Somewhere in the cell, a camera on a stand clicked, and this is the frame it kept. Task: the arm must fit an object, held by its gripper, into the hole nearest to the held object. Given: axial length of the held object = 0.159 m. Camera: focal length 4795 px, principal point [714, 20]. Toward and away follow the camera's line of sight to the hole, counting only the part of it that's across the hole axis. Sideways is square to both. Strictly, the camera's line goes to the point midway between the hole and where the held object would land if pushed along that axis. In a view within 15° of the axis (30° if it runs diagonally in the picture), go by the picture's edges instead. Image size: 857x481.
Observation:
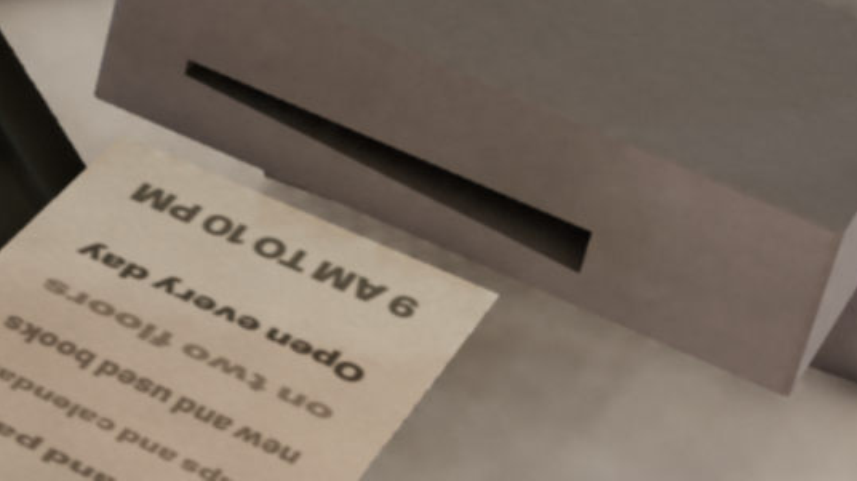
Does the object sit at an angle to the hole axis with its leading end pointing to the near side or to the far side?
far side
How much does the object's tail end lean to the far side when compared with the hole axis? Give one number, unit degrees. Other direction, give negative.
-5
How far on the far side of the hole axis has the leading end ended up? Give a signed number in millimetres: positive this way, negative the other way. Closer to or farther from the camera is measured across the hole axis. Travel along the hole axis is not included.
3.6
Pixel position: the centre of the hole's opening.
[386, 152]
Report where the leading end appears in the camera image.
[308, 215]
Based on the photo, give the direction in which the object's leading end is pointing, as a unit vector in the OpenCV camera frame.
[0.30, -0.37, 0.88]
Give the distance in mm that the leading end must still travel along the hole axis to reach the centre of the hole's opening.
15.4 mm
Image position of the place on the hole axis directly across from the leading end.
[338, 210]
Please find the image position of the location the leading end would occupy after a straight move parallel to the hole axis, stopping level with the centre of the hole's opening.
[357, 157]
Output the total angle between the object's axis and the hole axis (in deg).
5°
